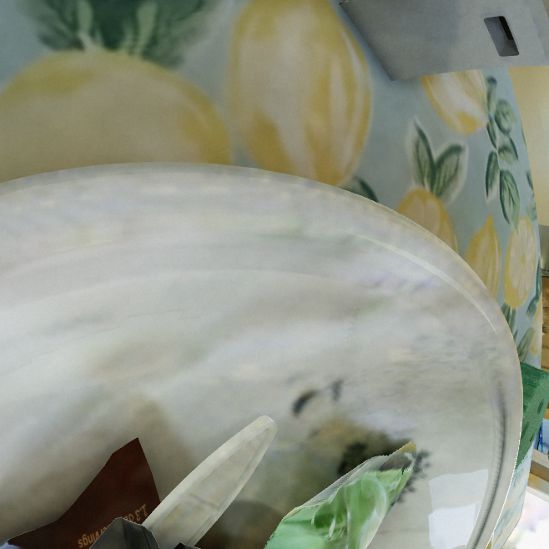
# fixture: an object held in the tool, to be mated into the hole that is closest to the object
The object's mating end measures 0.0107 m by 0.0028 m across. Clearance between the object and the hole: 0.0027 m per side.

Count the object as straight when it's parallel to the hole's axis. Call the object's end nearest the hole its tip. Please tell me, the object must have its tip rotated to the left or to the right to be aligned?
To the left.

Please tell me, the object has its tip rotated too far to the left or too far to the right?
Too far to the right.

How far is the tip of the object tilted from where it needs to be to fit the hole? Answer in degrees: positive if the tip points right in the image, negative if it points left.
+8°
